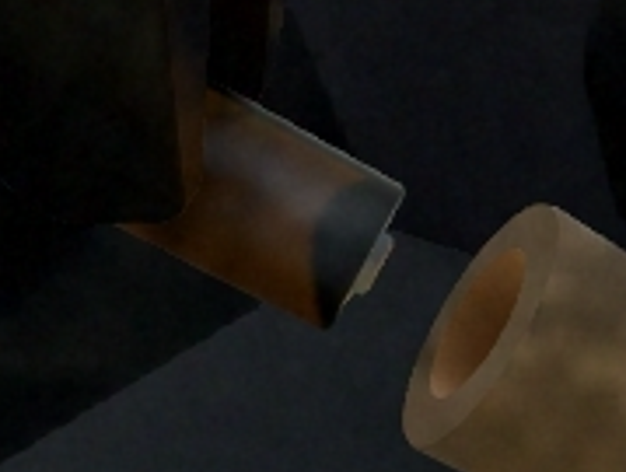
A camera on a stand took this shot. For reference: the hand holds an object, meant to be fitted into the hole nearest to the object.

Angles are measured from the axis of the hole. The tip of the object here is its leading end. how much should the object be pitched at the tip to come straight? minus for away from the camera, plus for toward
-11°
